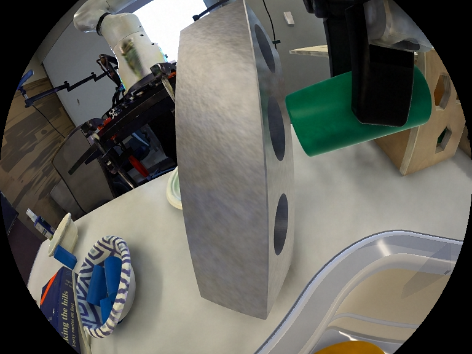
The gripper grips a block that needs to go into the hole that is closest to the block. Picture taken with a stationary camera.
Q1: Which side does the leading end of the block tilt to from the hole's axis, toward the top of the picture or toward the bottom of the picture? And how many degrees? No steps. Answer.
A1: down, 14 degrees
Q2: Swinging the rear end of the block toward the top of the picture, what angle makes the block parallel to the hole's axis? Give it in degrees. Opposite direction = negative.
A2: -14
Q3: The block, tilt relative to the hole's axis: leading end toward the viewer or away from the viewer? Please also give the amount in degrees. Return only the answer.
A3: away, 4 degrees
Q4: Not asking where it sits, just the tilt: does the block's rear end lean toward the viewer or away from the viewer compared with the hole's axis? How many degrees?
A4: toward, 4 degrees
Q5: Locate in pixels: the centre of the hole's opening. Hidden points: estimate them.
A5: [278, 128]
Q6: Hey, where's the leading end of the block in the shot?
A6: [298, 126]
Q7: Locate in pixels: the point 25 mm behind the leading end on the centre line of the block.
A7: [349, 108]
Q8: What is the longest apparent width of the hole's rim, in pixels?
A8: 66 px
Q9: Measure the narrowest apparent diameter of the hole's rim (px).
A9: 15 px
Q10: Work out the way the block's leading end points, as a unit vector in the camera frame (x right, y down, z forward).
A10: [-0.78, 0.24, 0.59]
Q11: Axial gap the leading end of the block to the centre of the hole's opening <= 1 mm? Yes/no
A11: no
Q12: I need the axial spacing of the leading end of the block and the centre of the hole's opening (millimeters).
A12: 10.3 mm
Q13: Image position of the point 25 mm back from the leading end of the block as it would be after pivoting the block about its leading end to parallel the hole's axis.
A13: [352, 122]
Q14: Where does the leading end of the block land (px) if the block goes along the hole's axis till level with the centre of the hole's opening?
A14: [277, 128]
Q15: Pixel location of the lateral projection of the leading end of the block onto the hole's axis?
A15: [299, 125]
